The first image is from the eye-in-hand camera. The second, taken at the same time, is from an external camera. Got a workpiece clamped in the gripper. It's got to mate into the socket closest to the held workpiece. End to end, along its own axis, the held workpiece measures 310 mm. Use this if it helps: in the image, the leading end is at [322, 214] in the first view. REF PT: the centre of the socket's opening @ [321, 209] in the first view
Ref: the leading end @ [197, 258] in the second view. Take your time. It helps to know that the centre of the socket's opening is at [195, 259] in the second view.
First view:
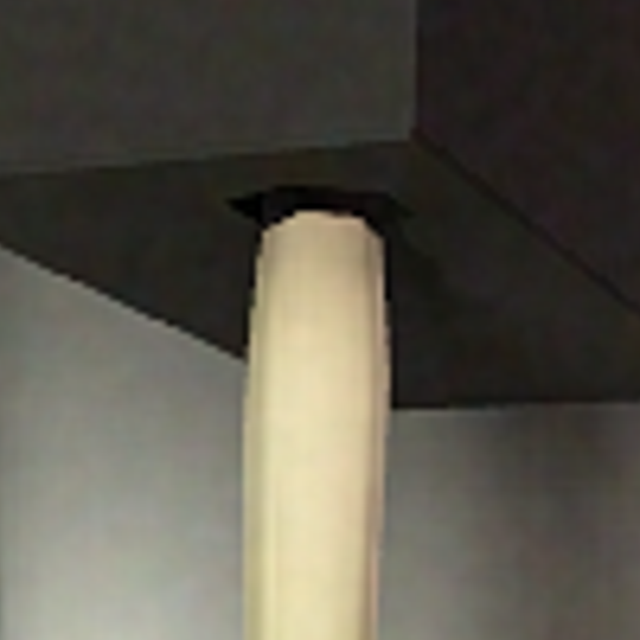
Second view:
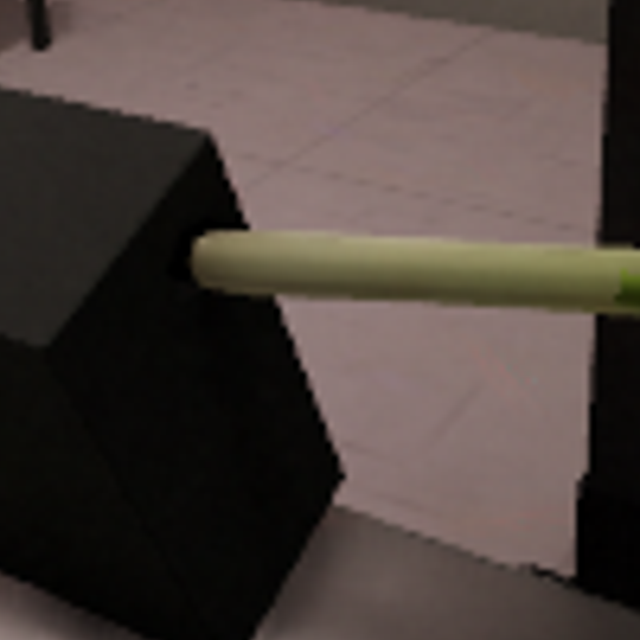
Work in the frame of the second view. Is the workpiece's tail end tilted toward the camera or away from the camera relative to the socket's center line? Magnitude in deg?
Toward, 5°
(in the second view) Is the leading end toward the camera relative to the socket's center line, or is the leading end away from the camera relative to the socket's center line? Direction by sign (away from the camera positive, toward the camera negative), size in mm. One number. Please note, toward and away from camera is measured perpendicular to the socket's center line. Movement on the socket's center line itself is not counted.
0.0
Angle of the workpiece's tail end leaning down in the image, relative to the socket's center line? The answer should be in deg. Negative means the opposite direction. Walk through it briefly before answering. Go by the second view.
Leading end at [197, 258]
30 mm back along its center line: [456, 272]
If it were straight, that would be at [459, 329]
The difference has a component of 53.6 px up in the image
At about 10.92 px/mm, that's 53.6 / 10.92 = 4.9 mm
Its tail end leans asin(4.9 / 30) = 9° that way, so its leading end points down in the image
Final answer: -9
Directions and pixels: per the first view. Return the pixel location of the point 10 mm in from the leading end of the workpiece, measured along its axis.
[317, 402]
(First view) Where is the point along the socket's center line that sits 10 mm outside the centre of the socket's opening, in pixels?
[314, 408]
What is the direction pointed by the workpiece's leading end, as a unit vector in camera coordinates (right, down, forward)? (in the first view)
[0.03, -0.99, 0.17]
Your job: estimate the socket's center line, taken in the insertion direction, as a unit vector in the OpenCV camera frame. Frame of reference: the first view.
[0.04, -1.00, -0.02]
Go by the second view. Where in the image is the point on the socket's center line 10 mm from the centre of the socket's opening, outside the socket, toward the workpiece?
[276, 281]
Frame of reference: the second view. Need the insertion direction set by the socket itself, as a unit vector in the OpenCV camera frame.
[-0.85, -0.17, 0.50]
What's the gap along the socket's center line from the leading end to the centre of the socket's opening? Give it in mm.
0.2 mm
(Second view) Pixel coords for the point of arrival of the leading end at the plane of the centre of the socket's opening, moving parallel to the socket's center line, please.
[196, 258]
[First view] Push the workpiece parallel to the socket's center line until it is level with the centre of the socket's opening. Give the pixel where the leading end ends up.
[322, 209]
